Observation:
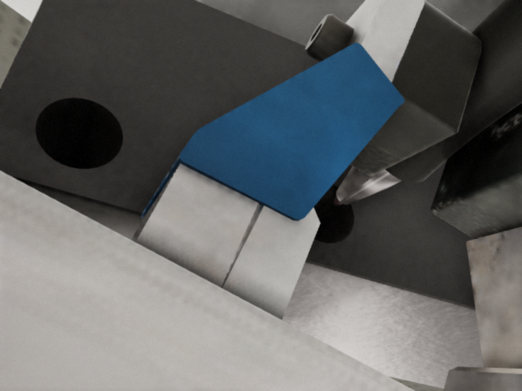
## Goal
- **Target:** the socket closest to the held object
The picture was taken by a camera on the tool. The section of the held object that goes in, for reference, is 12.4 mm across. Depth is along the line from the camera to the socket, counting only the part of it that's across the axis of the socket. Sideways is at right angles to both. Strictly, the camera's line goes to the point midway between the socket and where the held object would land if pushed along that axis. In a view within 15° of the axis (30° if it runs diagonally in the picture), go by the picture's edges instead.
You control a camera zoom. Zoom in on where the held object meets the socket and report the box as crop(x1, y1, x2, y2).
crop(220, 100, 390, 270)
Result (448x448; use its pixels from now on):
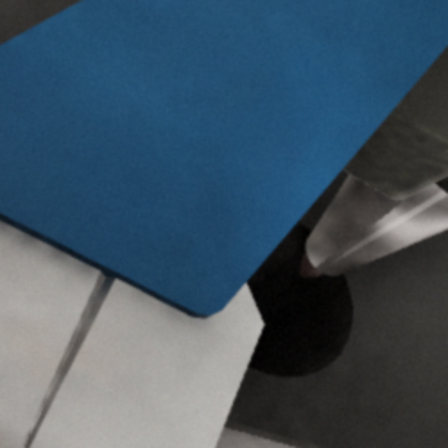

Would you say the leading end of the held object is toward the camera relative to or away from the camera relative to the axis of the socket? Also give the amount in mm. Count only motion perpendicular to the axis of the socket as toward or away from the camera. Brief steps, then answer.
Leading end at (302, 273), socket at (270, 288)
Gap along the axis ≈ 0.3 mm
Pushed straight in, it lands at (300, 275)
Its miss has a component of 31.1 px away from the camera
Scale that way ≈ 10.68 px/mm
Offset = 31.1 / 10.68 = 2.9 mm
Answer: 2.9 mm away

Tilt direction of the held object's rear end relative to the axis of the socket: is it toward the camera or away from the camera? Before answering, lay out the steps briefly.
Leading end at (302, 273)
10 mm back along its center line: (385, 205)
If it were straight, that would be at (380, 208)
The difference has a component of 6.1 px away from the camera
At about 10.73 px/mm, that's 6.1 / 10.73 = 0.6 mm
Its rear end leans asin(0.6 / 10) = 3° that way, so its leading end points toward the camera
Answer: away
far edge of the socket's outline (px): (324, 243)
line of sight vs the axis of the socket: 40°
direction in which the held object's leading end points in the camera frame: [-0.44, 0.47, 0.77]
